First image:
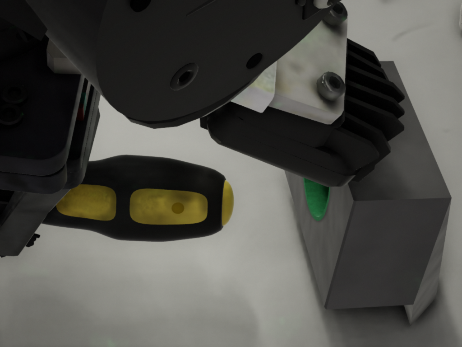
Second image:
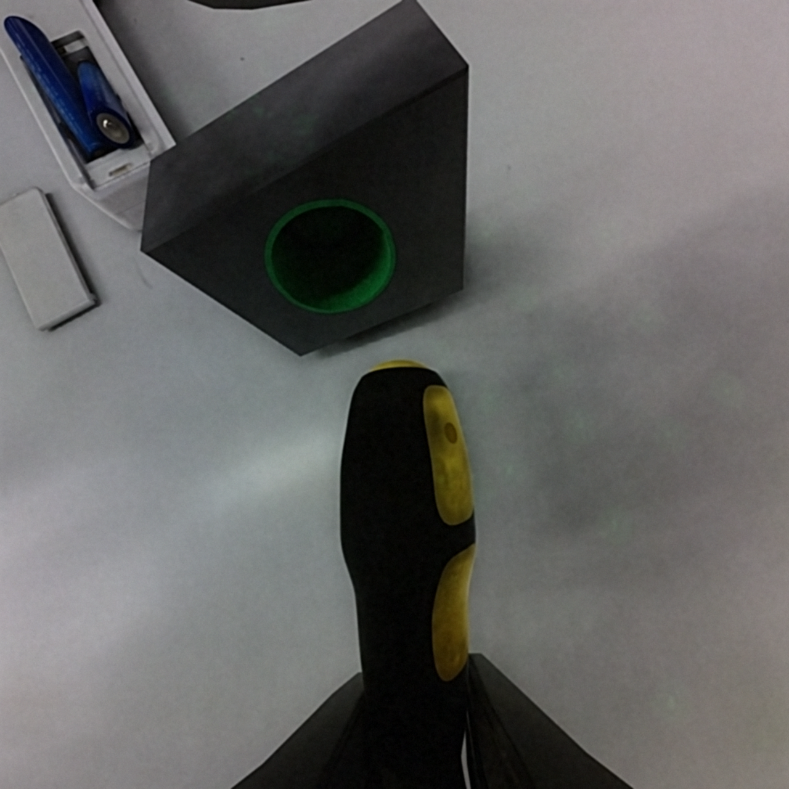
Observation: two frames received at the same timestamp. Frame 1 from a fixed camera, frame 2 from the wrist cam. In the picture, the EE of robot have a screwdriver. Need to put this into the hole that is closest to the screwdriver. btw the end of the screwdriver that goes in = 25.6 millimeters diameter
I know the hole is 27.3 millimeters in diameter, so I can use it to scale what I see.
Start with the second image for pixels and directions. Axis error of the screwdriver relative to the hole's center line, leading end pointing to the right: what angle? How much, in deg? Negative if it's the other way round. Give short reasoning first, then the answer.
Leading end at (398, 362)
50 mm back along its center line: (412, 622)
If it were straight, that would be at (490, 653)
The difference has a component of 68.2 px to the left
At about 6.0 px/mm, that's 68.2 / 6.0 = 11.4 mm
Its tail end leans asin(11.4 / 50) = 13° that way, so its leading end points to the right
Answer: 13
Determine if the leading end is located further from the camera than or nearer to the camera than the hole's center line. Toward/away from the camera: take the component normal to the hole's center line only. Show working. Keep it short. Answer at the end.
The second image: leading end at (398, 362), hole at (335, 269)
The first image: leading end at (233, 203), hole at (316, 172)
Let g be the gap along the axis, d the offset away from the second image's camera, and s the offset to the right in the second image
s ≈ 8.0 mm
In the second image it looks 19.6 mm out along the axis: 0.66 g + 0.75 d - 0.07 s = 19.6
In the first image it looks 24.9 mm out along the axis: 0.96 g + 0.23 d - 0.16 s = 24.9
Solving: g = 26.4 mm, d = 3.7 mm
Answer: Further
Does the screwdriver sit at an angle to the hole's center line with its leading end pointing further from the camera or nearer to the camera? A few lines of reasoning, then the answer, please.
If it were straight, the screwdriver would be seen about 64° from end-on
It's seen about 74° from end-on
Its tail end leans 74 - 64 = 10° further from the camera, so its leading end points nearer to the camera
Answer: Nearer
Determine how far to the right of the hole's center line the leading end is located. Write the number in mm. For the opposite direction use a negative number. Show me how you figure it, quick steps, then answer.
Leading end at (398, 362), hole at (335, 269)
Gap along the axis ≈ 26.4 mm
Pushed straight in, it lands at (370, 272)
Its miss has a component of 32.6 px to the right
Scale that way ≈ 4.08 px/mm
Offset = 32.6 / 4.08 = 8.0 mm
Answer: 8.0
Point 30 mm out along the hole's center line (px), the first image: (220, 175)
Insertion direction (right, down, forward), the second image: [-0.27, -0.91, 0.33]
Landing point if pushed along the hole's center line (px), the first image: (318, 200)
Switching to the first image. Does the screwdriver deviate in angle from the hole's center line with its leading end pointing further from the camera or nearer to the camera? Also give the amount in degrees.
16° nearer
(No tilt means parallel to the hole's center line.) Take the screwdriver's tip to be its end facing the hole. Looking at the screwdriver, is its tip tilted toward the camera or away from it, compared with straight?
toward
